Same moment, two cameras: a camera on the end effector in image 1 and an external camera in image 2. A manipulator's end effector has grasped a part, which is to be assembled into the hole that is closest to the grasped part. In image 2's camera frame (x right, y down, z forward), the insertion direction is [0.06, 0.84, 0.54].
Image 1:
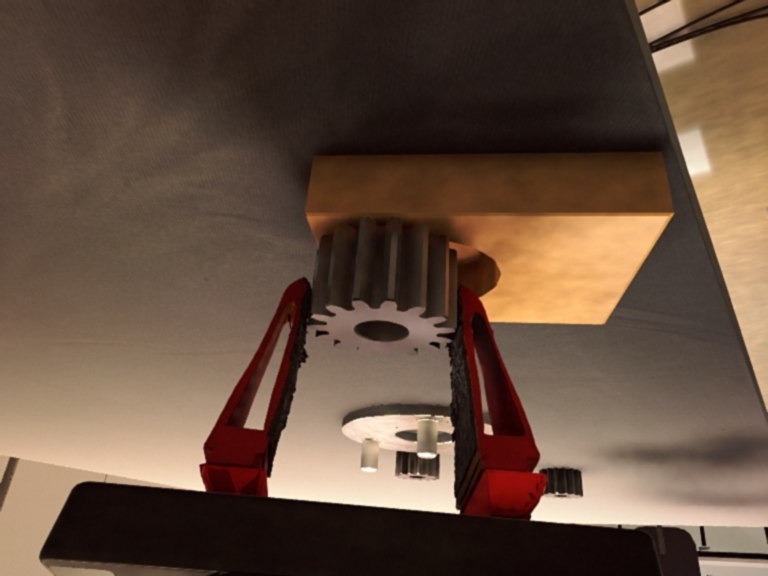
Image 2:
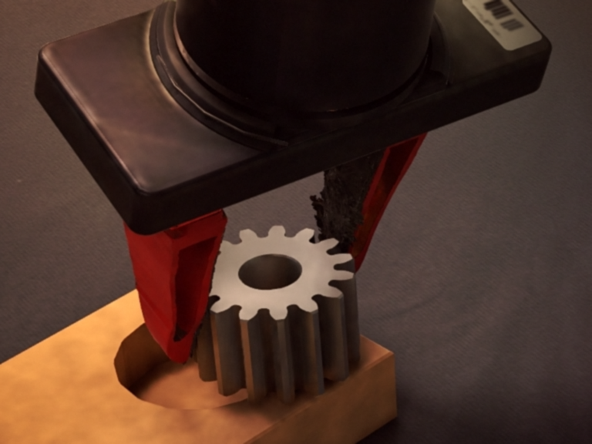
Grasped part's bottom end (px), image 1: (386, 254)
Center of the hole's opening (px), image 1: (431, 276)
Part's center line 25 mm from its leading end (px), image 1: (381, 330)
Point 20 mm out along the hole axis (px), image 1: (429, 333)
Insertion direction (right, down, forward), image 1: [0.07, -0.89, 0.45]
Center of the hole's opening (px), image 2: (200, 356)
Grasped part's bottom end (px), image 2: (277, 354)
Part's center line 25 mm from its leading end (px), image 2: (270, 272)
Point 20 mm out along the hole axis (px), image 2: (193, 291)
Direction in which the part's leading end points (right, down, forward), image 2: [0.07, 0.84, 0.54]
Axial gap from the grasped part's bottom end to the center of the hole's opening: 1 mm
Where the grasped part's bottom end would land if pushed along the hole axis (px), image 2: (277, 356)
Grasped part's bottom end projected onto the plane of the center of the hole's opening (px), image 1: (387, 252)
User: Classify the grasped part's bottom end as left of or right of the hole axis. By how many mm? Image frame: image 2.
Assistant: Right, 20 mm
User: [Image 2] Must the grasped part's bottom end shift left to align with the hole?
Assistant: Yes
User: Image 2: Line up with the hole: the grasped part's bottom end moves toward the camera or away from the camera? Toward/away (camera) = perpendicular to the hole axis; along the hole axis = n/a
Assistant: Away
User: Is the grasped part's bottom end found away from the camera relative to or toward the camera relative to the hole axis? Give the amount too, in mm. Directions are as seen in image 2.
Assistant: Toward, 3 mm
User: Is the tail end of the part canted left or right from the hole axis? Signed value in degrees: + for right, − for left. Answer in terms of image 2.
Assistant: 0
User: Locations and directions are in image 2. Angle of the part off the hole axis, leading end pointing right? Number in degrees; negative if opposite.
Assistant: 0
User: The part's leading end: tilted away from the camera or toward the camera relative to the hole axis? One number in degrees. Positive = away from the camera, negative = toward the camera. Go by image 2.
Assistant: 0
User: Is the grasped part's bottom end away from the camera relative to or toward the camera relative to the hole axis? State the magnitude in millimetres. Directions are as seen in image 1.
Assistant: Toward, 14 mm
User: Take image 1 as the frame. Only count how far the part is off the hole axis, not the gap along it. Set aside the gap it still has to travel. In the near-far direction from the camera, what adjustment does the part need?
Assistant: Move it farther from the camera.
